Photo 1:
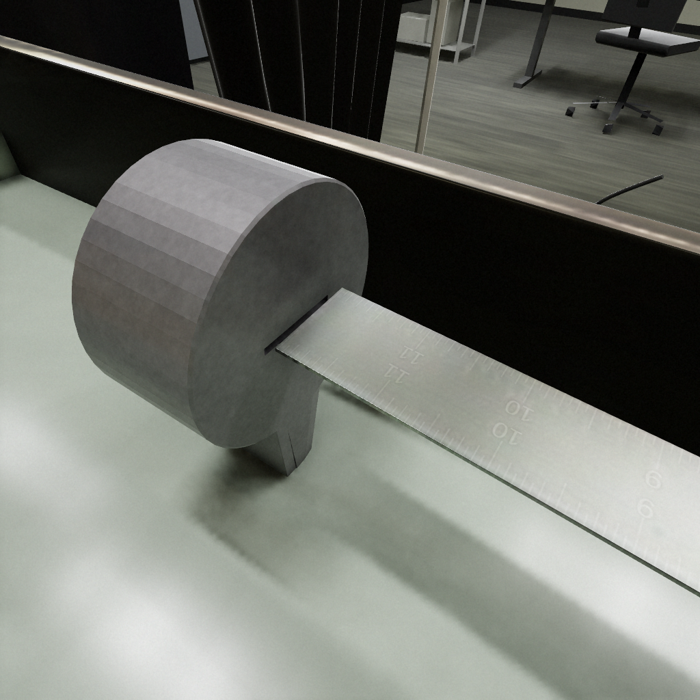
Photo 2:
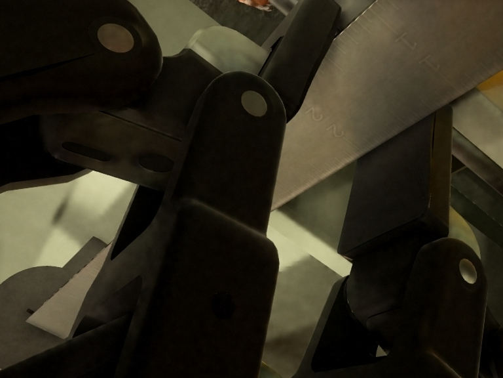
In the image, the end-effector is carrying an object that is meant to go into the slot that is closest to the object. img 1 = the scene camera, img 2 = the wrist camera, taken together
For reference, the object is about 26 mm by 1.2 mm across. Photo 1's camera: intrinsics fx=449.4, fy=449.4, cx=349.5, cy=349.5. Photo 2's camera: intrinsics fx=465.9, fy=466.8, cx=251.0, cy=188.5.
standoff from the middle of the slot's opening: 5.4 mm
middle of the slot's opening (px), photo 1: (298, 323)
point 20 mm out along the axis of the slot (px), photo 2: (52, 313)
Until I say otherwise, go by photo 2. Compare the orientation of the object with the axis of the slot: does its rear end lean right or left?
right
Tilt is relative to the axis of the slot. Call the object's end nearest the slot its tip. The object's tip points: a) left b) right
a
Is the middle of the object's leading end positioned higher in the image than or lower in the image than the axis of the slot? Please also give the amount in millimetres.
lower, 6.6 mm
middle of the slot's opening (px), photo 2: (46, 320)
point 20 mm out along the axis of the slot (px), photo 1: (364, 354)
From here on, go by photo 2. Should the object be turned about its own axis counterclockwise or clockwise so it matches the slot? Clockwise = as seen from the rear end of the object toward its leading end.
clockwise
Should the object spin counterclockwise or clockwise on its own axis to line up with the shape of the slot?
clockwise
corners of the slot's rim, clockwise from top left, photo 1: (264, 349), (327, 294), (327, 301), (264, 356)
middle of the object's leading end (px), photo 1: (310, 317)
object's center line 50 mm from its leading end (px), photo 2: (68, 312)
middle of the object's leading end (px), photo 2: (45, 329)
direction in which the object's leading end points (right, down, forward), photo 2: [-0.57, 0.40, 0.72]
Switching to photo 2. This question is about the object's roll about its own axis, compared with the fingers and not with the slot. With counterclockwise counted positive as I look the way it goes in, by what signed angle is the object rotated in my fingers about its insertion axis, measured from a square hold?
4°
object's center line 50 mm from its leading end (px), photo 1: (505, 418)
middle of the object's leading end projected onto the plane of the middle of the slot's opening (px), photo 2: (43, 331)
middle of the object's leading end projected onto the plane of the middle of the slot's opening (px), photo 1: (292, 308)
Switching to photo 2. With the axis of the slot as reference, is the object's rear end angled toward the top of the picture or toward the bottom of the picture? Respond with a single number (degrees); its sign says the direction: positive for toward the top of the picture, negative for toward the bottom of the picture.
-1
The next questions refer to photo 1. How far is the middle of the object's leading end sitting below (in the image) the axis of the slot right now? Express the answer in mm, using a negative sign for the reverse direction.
-2.7
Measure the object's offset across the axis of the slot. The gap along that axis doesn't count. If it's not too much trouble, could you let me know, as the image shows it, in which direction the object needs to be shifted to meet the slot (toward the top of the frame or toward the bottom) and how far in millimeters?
Toward the bottom of the frame, 2.7 mm
